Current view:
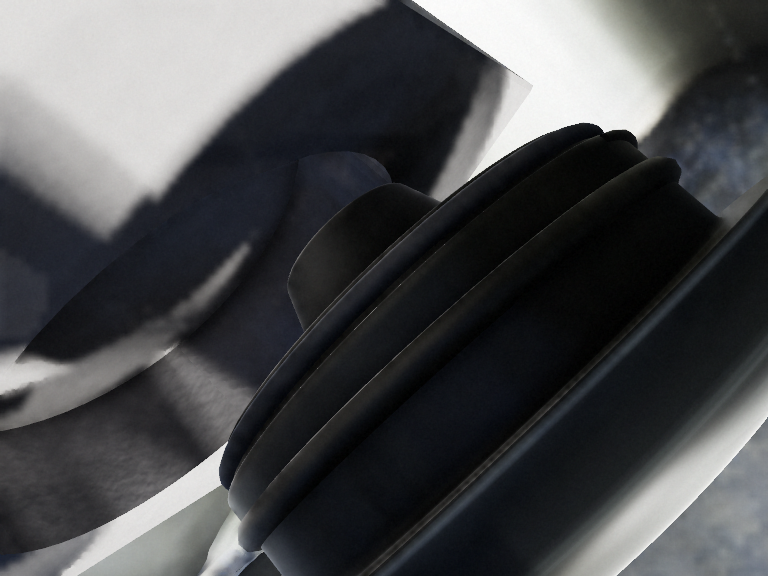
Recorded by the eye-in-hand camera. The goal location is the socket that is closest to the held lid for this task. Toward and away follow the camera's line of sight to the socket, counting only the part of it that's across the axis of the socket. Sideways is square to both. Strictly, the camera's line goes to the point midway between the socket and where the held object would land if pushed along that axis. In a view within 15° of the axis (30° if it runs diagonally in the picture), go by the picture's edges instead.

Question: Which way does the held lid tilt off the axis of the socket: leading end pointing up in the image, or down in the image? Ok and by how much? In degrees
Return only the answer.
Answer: Up, 5°
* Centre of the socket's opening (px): x=222, y=357
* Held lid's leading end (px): x=348, y=241
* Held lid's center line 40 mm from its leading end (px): x=537, y=440
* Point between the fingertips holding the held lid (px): x=394, y=560
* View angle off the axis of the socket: 69°
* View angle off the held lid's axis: 70°
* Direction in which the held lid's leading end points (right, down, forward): [-0.67, -0.70, 0.24]
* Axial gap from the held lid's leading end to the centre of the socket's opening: 3.1 mm
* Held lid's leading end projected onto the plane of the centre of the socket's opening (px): x=333, y=229
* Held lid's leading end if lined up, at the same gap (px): x=235, y=370
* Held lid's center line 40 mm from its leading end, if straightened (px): x=554, y=422
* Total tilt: 5°
